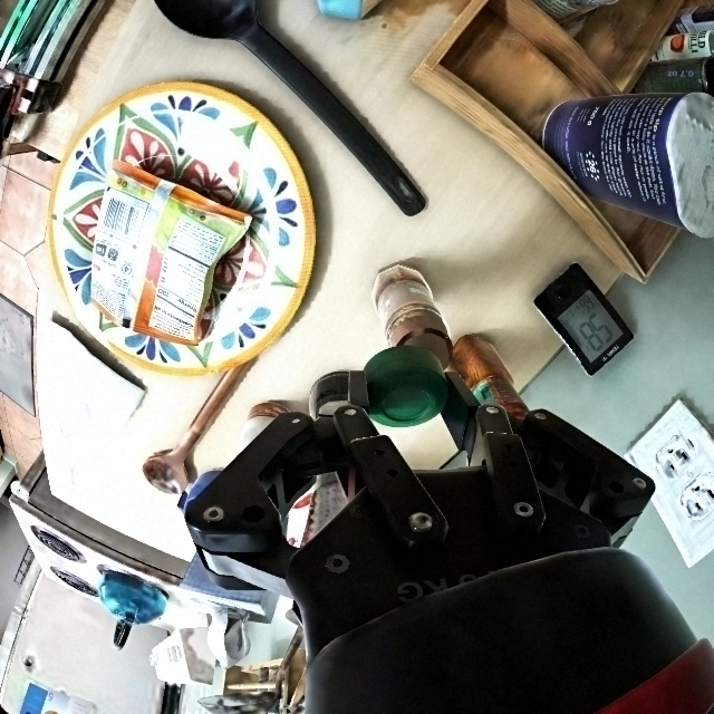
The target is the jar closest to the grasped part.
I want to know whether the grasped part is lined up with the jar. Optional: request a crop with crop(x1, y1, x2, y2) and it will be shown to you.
crop(320, 280, 500, 460)
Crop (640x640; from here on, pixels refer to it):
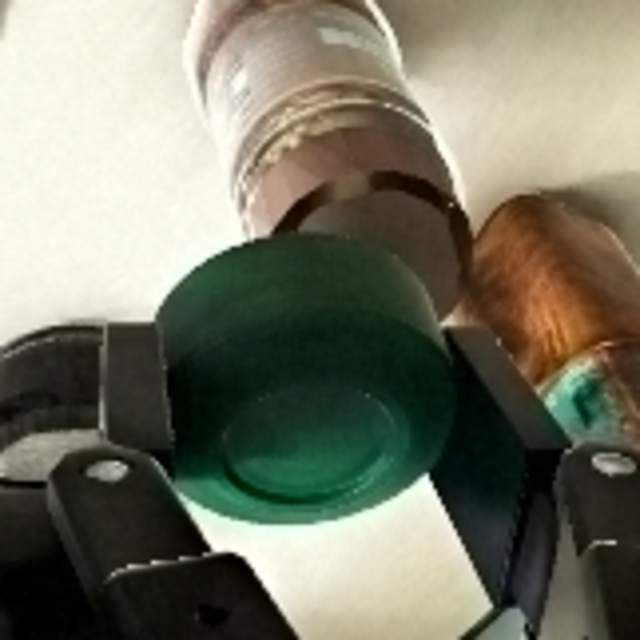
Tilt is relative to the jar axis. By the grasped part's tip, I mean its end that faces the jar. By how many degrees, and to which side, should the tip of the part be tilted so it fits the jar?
3.8° to the left
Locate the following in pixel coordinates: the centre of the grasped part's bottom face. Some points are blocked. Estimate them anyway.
[292, 344]
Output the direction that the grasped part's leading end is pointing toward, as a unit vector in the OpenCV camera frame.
[-0.02, -0.65, 0.76]
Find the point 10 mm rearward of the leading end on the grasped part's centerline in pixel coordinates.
[300, 396]
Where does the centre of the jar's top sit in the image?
[369, 271]
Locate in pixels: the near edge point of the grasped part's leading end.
[253, 237]
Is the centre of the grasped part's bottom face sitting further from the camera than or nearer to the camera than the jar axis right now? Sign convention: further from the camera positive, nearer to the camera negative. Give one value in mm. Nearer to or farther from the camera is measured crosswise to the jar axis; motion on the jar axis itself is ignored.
-9.8
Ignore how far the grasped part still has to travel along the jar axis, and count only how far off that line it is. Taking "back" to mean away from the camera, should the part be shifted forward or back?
back
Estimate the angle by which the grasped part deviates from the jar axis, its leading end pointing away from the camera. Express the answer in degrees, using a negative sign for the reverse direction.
-7.6
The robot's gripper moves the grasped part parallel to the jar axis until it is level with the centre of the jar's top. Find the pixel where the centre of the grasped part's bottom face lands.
[268, 248]
